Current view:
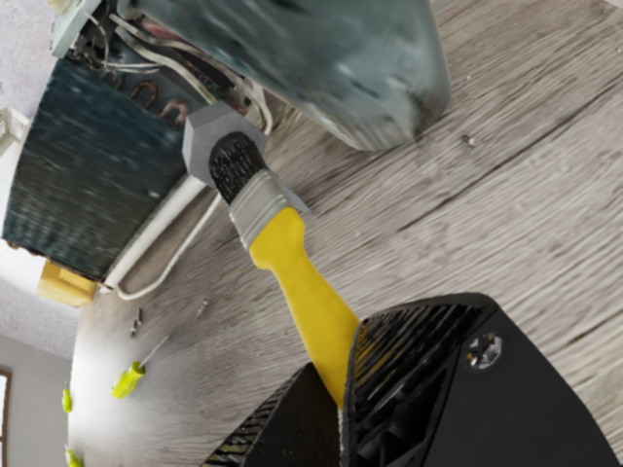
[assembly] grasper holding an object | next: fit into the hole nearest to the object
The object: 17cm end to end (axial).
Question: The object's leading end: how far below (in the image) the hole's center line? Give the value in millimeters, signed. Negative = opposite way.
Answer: -4
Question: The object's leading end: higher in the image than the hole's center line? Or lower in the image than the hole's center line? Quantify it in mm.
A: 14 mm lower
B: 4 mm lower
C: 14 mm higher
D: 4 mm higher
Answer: D
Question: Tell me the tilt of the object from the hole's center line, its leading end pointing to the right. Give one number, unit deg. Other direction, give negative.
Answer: -1
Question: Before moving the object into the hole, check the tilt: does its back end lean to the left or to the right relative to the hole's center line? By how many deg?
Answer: 1 deg right
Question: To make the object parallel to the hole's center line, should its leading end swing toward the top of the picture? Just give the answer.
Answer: No
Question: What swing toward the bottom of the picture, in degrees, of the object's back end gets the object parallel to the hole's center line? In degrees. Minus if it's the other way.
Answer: -11
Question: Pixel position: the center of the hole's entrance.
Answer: (228, 154)
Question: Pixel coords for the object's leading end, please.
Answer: (231, 158)
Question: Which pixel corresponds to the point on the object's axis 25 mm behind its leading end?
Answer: (245, 184)
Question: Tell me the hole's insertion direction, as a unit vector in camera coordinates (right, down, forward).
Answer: [-0.45, -0.53, 0.72]
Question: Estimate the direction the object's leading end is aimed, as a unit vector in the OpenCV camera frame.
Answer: [-0.46, -0.67, 0.59]
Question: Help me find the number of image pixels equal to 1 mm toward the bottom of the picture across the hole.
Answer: 1.6
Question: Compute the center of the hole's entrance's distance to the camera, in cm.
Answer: 17.8 cm
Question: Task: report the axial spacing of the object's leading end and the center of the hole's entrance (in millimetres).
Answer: 18
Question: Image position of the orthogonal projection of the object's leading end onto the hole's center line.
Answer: (235, 164)
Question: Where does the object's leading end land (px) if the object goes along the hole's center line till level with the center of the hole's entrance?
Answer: (224, 148)
